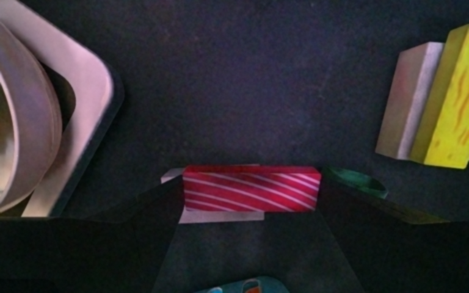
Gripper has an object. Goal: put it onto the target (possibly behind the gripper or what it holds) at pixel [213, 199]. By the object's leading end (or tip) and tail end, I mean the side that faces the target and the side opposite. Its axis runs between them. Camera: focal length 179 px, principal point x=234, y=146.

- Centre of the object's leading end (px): x=249, y=184
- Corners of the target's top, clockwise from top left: x=159, y=177, x=263, y=171, x=265, y=221, x=167, y=225
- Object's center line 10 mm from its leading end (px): x=251, y=193
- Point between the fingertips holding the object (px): x=246, y=183
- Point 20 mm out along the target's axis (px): x=208, y=215
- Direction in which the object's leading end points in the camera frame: [-0.01, -0.31, 0.95]
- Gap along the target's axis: 12.1 mm
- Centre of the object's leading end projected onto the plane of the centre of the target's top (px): x=248, y=176

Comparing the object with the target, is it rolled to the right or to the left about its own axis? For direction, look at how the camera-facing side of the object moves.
Right

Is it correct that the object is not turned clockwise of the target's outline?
No

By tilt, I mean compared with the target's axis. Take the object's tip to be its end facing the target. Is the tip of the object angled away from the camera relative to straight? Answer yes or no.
no

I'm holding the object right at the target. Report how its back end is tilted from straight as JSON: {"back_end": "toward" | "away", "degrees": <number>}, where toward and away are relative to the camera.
{"back_end": "away", "degrees": 6.3}

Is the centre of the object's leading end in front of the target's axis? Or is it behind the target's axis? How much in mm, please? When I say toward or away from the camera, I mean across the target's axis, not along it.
In front, 19.5 mm

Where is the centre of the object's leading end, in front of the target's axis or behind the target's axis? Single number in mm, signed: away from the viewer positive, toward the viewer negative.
-19.5
